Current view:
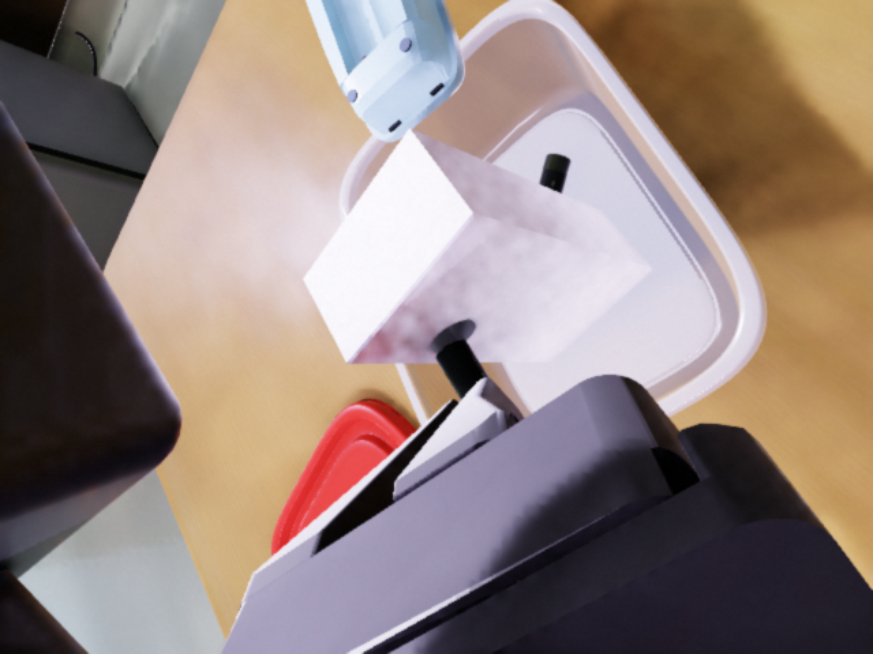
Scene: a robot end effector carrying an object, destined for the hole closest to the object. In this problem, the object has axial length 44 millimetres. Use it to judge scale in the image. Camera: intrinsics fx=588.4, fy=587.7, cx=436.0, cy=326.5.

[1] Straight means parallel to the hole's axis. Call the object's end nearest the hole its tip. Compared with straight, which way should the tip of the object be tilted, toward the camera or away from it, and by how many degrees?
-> Away from the camera, 8°
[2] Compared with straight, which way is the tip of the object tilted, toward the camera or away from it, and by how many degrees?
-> Toward the camera, 8°
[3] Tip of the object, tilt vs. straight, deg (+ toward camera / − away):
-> 8°
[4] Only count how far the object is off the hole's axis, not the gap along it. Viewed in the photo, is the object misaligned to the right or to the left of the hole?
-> Left
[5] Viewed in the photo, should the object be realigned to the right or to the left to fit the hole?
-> Right
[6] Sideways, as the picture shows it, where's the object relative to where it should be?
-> Too far left
